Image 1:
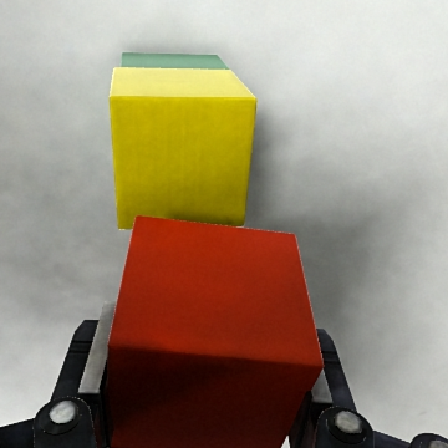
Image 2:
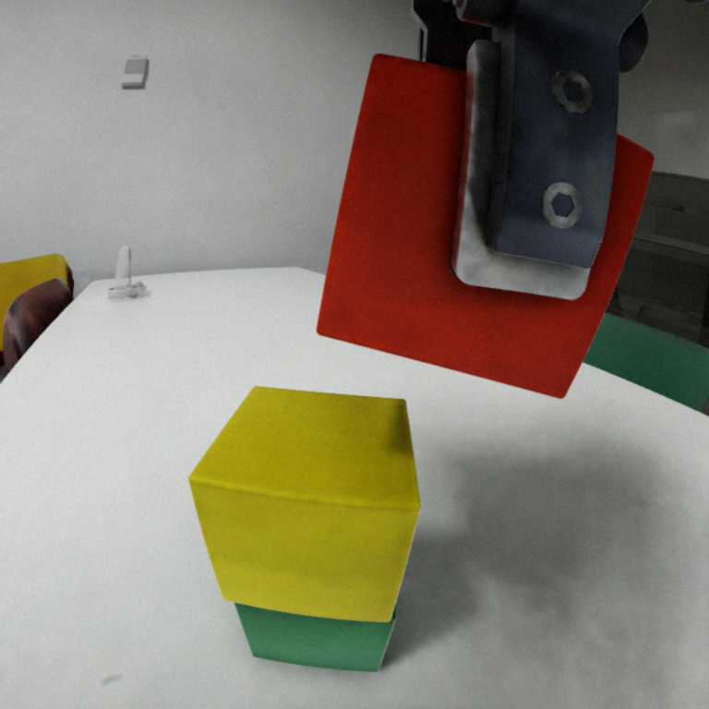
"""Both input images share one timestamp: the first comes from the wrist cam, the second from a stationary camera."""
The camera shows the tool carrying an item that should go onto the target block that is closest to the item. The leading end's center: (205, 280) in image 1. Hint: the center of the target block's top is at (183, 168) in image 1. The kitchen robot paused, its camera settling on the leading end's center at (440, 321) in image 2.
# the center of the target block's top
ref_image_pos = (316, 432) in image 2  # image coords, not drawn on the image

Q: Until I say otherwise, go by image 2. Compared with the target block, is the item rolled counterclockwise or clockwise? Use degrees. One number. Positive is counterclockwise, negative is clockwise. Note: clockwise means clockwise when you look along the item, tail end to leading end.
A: -5
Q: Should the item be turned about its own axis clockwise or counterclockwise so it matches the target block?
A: Counterclockwise
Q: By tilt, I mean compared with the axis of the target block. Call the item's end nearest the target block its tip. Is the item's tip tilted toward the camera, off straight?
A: No.
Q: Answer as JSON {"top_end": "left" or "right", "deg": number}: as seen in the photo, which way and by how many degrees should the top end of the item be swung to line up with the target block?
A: {"top_end": "left", "deg": 9}
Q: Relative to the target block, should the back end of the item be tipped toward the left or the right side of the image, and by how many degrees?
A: Toward the left side, 9 degrees
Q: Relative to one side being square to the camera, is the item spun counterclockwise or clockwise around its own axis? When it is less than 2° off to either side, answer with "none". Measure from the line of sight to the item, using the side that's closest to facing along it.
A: Counterclockwise
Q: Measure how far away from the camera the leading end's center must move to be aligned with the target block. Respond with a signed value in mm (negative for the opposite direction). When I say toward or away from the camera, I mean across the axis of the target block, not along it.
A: -6.1
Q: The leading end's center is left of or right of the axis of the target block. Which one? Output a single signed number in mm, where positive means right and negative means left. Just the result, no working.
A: 27.9
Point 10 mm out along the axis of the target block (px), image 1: (186, 179)
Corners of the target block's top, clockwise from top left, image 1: (108, 96), (258, 97), (245, 227), (117, 231)
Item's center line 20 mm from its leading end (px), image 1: (205, 326)
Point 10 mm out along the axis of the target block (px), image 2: (317, 397)
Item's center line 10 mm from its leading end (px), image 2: (453, 282)
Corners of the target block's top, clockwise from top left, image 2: (253, 384), (406, 397), (423, 506), (184, 477)
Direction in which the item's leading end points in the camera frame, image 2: [-0.20, 0.86, 0.46]
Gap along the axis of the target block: 30.0 mm
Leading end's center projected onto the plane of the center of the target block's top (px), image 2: (424, 430)
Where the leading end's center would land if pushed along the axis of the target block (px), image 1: (195, 236)
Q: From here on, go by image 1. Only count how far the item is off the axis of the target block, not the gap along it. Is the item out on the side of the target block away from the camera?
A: Yes
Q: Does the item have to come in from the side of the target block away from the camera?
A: Yes
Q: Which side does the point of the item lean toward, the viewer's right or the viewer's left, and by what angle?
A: The viewer's right, 10°
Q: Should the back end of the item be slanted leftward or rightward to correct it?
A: It should be slanted rightward.
